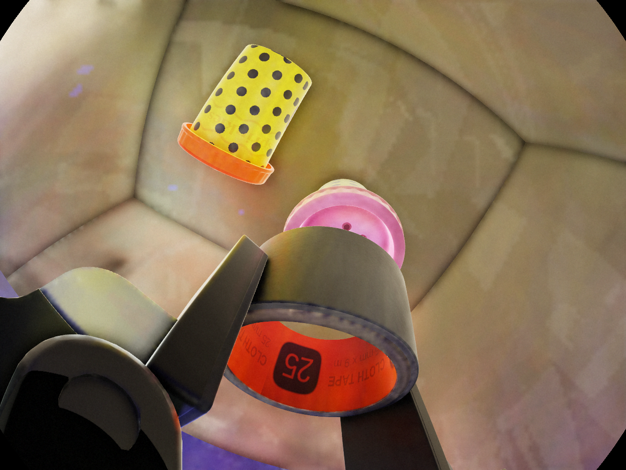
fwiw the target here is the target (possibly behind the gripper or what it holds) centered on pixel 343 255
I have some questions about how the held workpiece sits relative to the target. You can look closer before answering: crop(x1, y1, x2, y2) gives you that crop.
crop(160, 110, 510, 460)
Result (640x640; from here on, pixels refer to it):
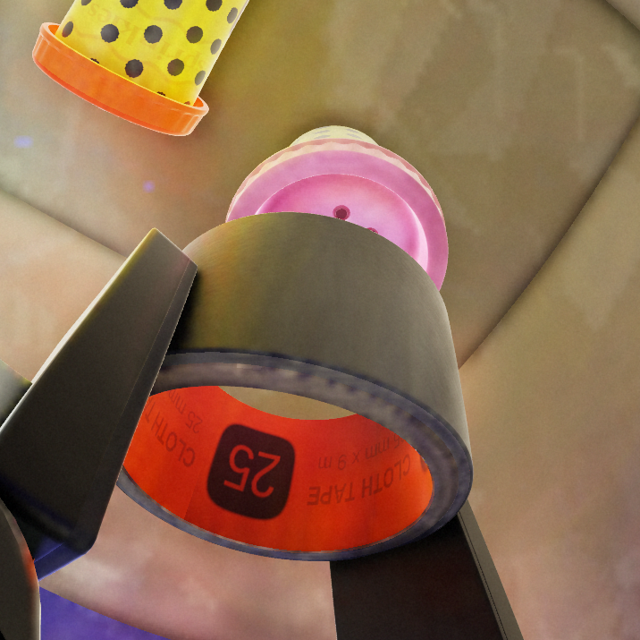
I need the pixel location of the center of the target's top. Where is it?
(334, 265)
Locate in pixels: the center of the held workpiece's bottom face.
(298, 344)
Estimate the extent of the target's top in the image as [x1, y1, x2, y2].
[220, 153, 448, 355]
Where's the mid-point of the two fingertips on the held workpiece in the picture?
(271, 408)
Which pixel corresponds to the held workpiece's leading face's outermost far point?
(295, 432)
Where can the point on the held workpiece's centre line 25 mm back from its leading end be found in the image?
(268, 484)
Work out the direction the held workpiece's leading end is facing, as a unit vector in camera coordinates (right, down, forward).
[0.17, -0.47, 0.87]
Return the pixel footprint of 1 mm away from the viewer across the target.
4.1
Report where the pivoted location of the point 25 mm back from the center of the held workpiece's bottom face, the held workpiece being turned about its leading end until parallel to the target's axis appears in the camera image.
(281, 478)
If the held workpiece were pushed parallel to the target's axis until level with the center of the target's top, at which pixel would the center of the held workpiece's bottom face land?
(309, 251)
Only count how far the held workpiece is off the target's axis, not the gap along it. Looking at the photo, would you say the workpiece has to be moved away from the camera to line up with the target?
Yes
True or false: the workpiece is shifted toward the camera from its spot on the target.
True
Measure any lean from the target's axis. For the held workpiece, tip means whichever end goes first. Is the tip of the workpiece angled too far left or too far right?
Too far right
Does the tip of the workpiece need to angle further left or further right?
Further left
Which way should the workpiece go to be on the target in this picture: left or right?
right
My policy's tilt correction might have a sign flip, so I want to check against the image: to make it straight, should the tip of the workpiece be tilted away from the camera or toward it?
The tip should be tilted away from the camera.
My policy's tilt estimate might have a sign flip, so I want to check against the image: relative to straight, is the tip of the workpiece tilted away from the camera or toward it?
The tip is tilted toward the camera.
